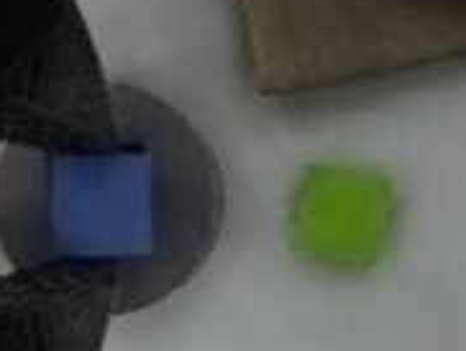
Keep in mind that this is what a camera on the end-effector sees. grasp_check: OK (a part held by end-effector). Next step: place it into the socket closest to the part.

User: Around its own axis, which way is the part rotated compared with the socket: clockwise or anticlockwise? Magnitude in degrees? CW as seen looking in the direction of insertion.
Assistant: clockwise, 5°
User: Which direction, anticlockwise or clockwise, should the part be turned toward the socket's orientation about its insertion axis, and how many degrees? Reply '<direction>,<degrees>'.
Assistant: anticlockwise,5
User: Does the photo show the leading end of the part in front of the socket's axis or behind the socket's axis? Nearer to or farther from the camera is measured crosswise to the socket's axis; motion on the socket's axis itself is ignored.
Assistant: in front
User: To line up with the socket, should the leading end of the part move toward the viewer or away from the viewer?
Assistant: away
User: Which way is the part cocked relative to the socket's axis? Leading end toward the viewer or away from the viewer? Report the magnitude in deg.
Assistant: away, 12°
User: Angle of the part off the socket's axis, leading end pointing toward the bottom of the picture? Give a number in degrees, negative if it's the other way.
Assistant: 0
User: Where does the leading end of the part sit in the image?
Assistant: (104, 205)
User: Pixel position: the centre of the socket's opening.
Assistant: (98, 199)
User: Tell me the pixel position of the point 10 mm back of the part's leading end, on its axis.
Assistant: (101, 205)
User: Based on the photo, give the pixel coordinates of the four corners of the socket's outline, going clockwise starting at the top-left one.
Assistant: (45, 155), (142, 141), (154, 245), (56, 256)
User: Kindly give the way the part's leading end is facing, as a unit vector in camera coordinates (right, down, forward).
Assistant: [-0.25, -0.05, 0.97]
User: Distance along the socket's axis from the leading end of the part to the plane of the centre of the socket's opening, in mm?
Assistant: 7 mm
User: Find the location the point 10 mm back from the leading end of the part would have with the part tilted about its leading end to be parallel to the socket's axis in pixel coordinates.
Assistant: (93, 205)
